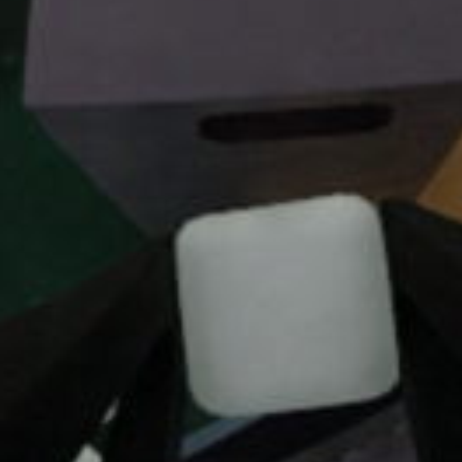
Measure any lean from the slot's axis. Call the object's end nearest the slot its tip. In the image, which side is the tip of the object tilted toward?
Left

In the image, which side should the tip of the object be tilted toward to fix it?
Right

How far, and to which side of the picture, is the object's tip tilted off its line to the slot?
4° to the left

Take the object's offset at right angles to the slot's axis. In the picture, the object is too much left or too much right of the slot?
Too much left

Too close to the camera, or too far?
Too close.

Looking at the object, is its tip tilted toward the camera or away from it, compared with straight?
toward

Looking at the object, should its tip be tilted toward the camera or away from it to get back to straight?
away
